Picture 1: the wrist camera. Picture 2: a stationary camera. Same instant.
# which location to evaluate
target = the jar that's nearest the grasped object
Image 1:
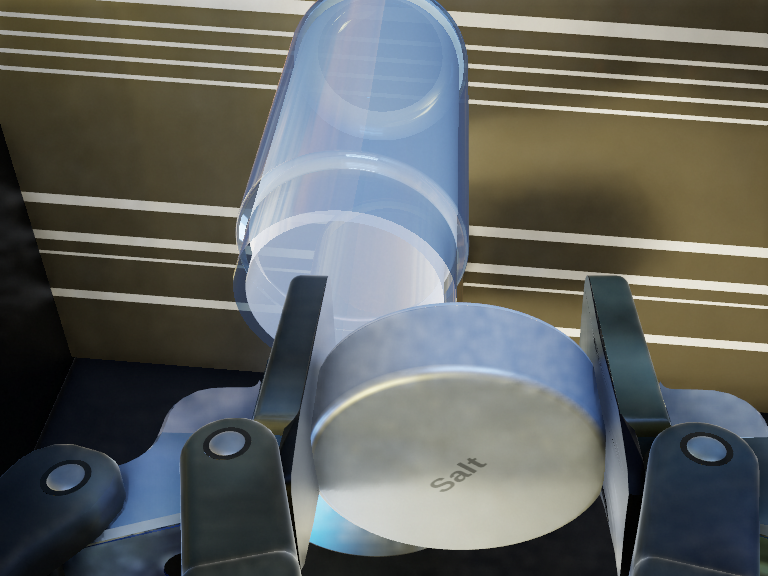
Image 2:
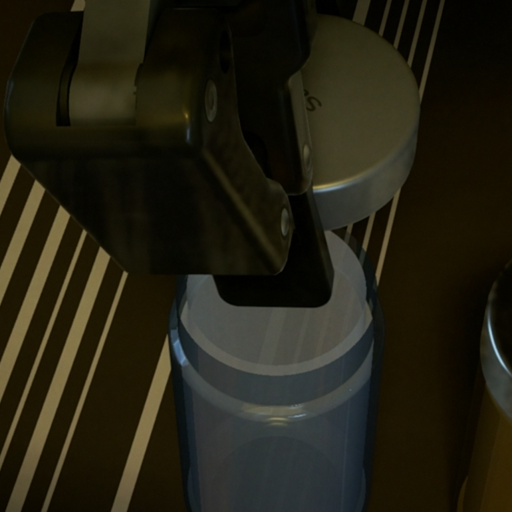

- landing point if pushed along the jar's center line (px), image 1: (457, 263)
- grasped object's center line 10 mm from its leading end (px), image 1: (456, 455)
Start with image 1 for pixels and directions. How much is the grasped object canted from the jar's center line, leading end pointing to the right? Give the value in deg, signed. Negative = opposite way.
-1.0
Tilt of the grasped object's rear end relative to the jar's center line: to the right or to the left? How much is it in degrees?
right, 1.0°
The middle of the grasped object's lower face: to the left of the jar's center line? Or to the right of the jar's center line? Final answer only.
right
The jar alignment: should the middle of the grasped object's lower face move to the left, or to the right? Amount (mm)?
left, 20 mm
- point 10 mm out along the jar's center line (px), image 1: (344, 293)
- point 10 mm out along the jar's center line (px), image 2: (275, 292)
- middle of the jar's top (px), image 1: (350, 256)
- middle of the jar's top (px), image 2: (276, 320)
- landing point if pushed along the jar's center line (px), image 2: (296, 241)
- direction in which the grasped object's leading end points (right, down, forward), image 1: [0.05, -0.68, 0.73]
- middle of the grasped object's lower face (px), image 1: (455, 402)
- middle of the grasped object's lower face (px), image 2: (298, 140)
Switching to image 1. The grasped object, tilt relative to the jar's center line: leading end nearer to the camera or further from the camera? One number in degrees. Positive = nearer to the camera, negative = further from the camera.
+0.1
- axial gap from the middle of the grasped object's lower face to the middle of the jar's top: 33 mm
